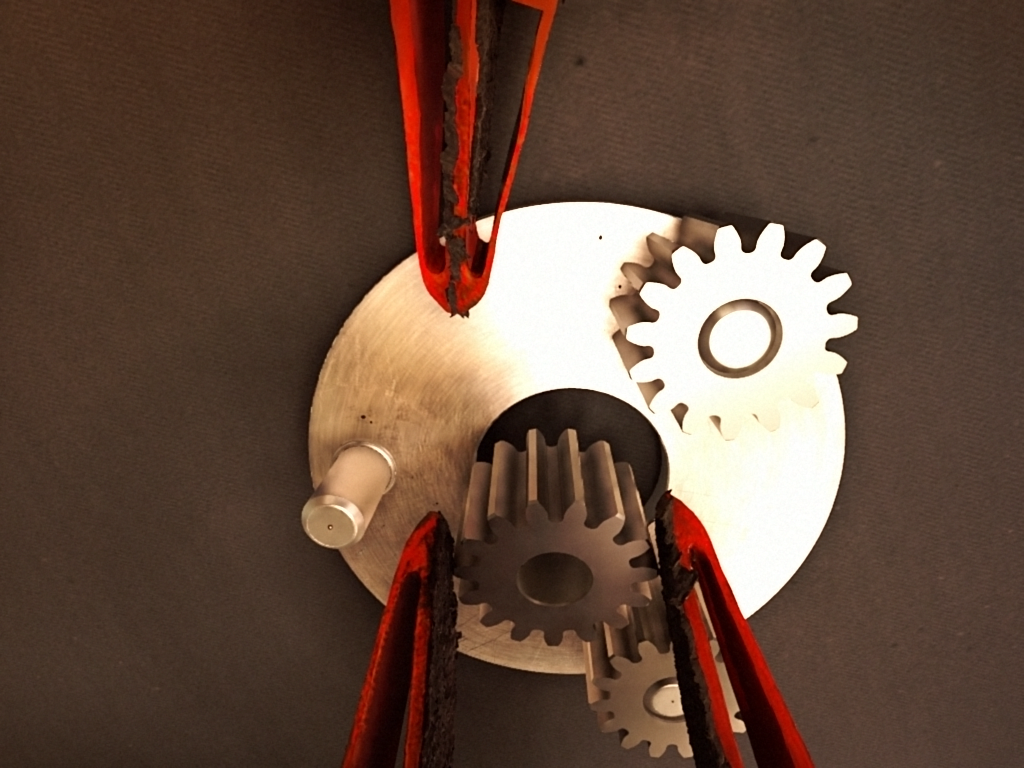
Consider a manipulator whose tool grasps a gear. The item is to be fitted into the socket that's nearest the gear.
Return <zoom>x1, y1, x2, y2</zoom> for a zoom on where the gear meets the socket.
<zoom>390, 290, 770, 670</zoom>
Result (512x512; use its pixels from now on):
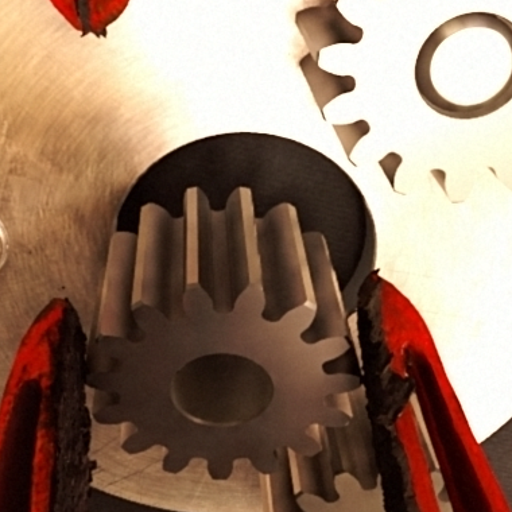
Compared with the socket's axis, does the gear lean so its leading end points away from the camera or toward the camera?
Toward
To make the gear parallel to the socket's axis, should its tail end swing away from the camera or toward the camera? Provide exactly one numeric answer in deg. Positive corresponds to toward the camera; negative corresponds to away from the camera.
7
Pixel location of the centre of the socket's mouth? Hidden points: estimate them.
[242, 254]
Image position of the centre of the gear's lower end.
[216, 281]
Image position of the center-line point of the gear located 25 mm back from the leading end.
[221, 389]
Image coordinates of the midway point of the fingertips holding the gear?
[216, 307]
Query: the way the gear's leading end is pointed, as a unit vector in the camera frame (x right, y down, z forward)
[0.03, -0.48, 0.88]
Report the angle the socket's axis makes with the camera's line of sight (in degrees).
31 degrees
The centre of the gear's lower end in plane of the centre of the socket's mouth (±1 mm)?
No
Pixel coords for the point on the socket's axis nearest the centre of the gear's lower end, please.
[245, 280]
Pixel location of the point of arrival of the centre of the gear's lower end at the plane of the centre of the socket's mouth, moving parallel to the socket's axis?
[215, 256]
